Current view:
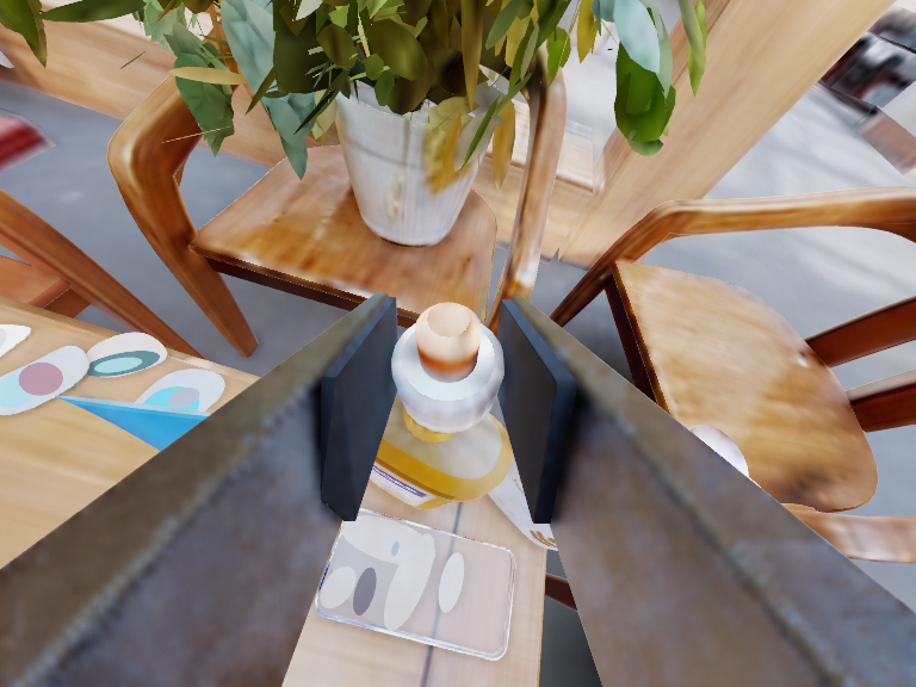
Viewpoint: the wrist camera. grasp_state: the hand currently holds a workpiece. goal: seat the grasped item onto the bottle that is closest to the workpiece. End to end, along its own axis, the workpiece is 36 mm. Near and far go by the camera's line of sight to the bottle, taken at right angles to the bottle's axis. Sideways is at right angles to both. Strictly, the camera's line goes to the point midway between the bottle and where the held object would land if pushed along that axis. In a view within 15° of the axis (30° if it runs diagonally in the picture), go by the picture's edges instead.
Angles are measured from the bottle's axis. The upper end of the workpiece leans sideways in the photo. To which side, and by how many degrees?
Left, 10°

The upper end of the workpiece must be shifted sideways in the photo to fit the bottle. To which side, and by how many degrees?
Right, 10°

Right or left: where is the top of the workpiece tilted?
left
